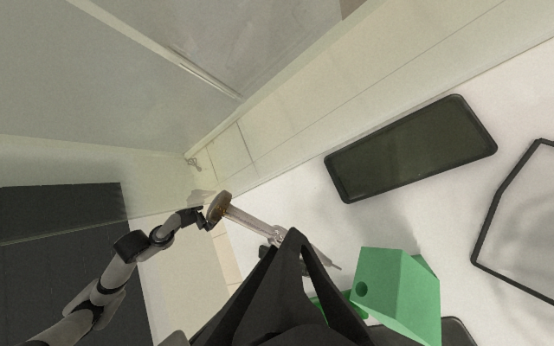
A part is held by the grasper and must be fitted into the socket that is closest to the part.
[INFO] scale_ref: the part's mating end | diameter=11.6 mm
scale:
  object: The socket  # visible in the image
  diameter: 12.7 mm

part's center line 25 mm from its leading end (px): (323, 260)
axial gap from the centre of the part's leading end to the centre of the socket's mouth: 29.0 mm
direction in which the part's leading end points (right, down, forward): [0.72, 0.54, 0.43]
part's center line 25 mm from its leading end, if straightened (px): (320, 253)

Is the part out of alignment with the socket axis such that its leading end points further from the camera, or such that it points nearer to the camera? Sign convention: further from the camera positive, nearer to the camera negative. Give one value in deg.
16

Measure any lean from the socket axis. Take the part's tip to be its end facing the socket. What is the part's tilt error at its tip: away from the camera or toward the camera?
The tip is off by 16° away from the camera.

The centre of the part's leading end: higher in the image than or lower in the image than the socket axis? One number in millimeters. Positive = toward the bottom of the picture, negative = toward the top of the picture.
-3.2
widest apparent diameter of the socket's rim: 15 px
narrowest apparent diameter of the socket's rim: 12 px
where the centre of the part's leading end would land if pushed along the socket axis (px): (362, 285)

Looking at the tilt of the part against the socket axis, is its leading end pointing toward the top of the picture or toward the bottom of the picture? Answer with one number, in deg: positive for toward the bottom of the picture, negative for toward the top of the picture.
-6

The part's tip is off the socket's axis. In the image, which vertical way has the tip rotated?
Up
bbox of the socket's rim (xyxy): [355, 281, 367, 296]
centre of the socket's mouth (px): (361, 288)
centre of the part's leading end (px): (340, 269)
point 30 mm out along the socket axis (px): (338, 271)
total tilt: 17°
